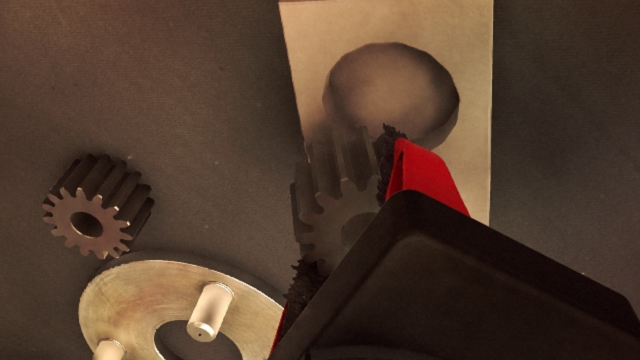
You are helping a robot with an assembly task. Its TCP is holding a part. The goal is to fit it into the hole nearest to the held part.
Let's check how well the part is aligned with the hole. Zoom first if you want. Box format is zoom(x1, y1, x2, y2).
zoom(240, 0, 550, 310)
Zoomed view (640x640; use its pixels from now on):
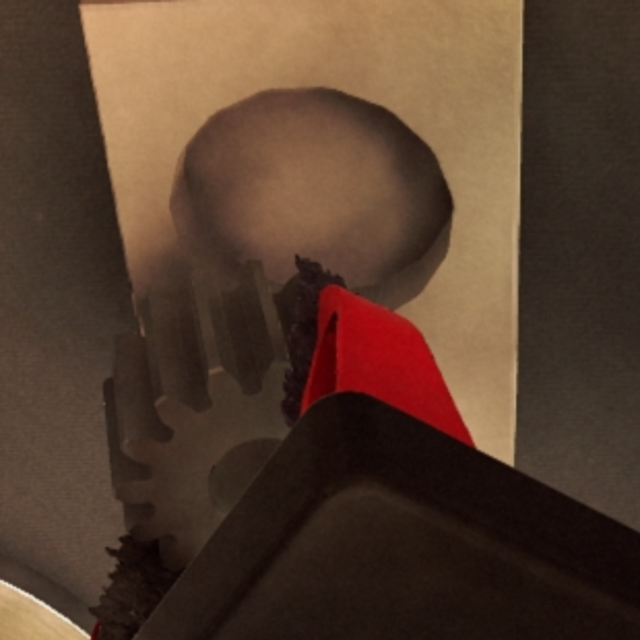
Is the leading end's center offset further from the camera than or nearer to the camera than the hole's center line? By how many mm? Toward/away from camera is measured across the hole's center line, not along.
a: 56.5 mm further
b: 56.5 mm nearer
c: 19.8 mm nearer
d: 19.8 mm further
d
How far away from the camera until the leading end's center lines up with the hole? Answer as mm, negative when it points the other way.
-19.8
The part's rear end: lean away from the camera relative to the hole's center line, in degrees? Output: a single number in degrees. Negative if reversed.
-5
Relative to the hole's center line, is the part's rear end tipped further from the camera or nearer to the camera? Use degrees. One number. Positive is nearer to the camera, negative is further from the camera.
5
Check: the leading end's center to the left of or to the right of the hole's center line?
left
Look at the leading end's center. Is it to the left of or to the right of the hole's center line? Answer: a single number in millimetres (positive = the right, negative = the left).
-4.1
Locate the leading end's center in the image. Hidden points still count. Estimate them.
(239, 374)
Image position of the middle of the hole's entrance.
(308, 215)
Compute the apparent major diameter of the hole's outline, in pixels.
284 px
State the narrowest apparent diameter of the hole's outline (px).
240 px
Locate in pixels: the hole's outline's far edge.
(279, 325)
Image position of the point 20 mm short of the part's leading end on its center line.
(257, 457)
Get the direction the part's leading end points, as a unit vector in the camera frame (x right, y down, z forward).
[-0.09, -0.59, 0.80]
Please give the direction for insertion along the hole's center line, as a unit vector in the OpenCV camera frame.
[0.21, -0.62, 0.76]
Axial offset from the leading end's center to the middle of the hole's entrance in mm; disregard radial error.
17.8 mm
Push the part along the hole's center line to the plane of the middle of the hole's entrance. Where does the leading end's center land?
(258, 308)
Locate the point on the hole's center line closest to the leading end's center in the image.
(292, 280)
